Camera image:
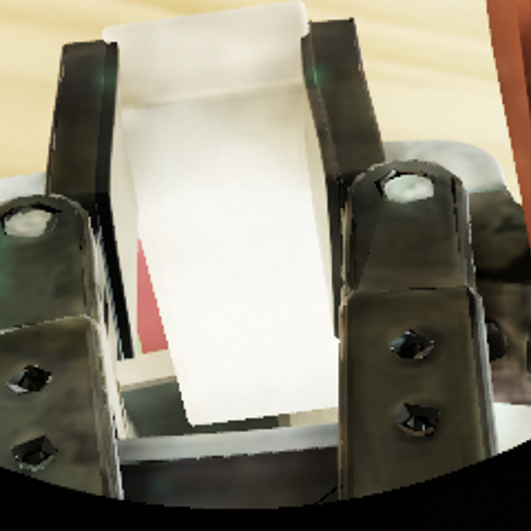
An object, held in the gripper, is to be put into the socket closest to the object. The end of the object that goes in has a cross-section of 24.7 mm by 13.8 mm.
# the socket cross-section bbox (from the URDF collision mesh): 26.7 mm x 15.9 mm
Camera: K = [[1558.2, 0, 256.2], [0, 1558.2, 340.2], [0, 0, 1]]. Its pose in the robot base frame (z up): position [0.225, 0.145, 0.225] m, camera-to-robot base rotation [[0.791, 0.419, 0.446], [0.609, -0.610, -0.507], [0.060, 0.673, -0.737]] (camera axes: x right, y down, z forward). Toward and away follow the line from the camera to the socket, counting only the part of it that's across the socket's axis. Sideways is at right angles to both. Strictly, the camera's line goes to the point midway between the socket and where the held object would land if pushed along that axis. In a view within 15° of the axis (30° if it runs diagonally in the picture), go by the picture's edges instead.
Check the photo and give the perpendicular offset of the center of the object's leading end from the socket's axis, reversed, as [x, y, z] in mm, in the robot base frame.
[-8.1, -10.0, 0.7]
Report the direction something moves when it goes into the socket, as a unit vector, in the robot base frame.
[0.73, -0.61, -0.31]
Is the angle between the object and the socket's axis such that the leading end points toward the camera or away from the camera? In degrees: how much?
toward, 1 degree
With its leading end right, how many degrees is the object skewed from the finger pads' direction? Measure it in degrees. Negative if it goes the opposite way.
2
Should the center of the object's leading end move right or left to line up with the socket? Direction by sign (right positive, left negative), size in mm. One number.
-13
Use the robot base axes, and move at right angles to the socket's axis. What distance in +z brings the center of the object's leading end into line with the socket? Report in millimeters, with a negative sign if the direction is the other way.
1
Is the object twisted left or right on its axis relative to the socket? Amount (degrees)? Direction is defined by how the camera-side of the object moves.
left, 1 degree
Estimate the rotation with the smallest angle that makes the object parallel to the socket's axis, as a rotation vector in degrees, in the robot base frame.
[3, 1, 6]
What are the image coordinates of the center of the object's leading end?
[263, 380]
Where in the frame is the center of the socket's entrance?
[195, 420]
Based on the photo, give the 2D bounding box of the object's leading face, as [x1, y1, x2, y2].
[183, 333, 346, 428]
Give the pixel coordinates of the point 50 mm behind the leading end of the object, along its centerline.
[229, 184]
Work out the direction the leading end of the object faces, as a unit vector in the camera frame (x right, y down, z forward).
[0.09, 0.54, 0.84]
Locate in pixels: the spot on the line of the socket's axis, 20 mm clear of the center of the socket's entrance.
[166, 364]
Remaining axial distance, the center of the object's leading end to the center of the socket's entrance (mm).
8 mm
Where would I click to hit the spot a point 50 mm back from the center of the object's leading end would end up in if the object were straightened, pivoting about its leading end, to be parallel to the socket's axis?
[193, 208]
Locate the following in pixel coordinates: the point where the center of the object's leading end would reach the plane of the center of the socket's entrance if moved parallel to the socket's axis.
[272, 401]
